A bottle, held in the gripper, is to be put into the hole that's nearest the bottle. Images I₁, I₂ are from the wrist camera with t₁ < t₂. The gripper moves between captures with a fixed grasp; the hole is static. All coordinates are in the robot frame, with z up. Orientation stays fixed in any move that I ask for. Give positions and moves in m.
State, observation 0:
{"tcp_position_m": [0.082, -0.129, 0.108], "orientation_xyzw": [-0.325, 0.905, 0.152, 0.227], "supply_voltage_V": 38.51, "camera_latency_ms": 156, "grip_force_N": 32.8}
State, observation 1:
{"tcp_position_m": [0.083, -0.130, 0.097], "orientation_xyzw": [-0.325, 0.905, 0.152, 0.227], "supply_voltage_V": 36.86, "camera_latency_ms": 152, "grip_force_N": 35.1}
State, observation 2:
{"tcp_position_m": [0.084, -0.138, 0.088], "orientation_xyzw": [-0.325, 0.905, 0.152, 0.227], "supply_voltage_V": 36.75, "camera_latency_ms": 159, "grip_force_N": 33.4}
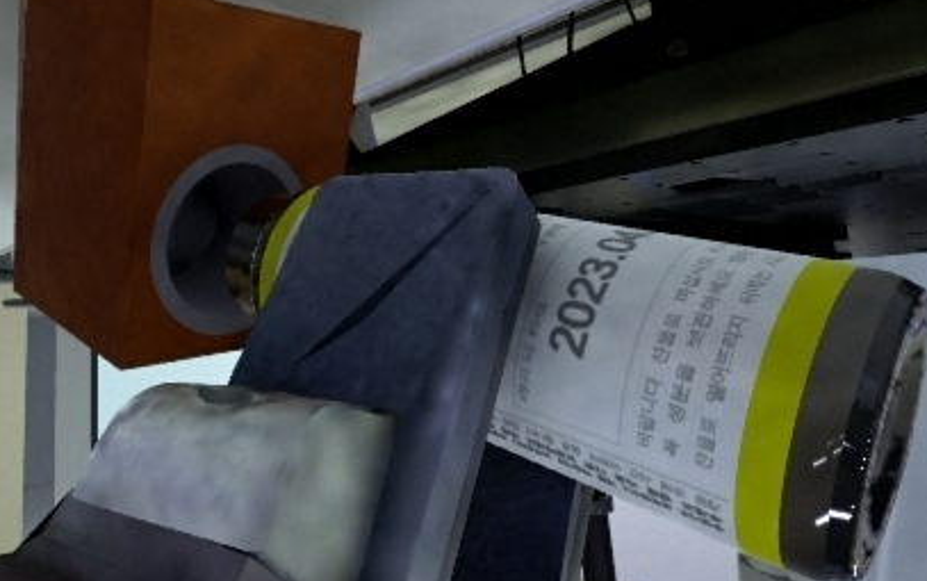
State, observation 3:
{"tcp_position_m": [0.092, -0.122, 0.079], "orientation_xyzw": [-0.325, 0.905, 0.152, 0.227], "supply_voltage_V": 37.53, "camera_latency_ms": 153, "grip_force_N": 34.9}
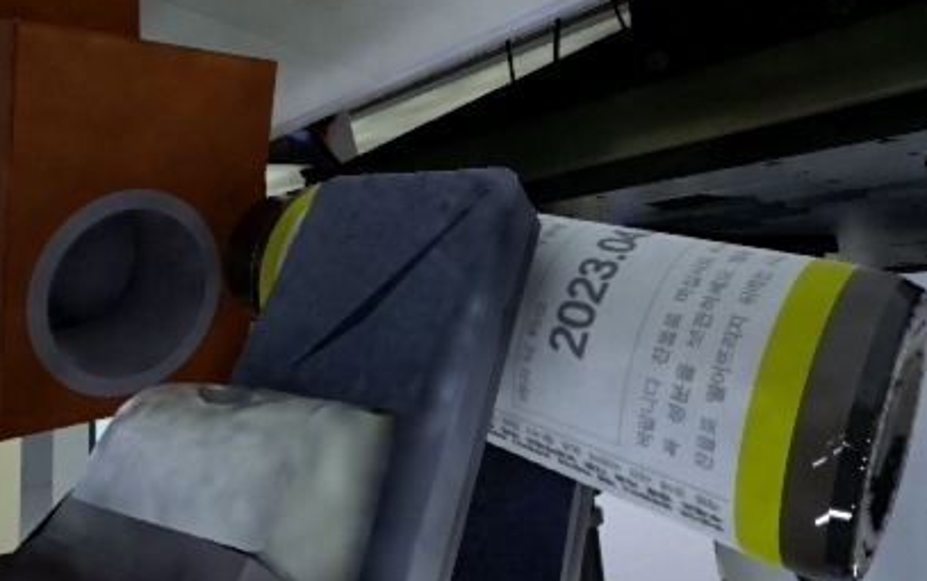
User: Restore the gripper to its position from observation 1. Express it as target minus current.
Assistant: [-0.009, -0.008, 0.018]
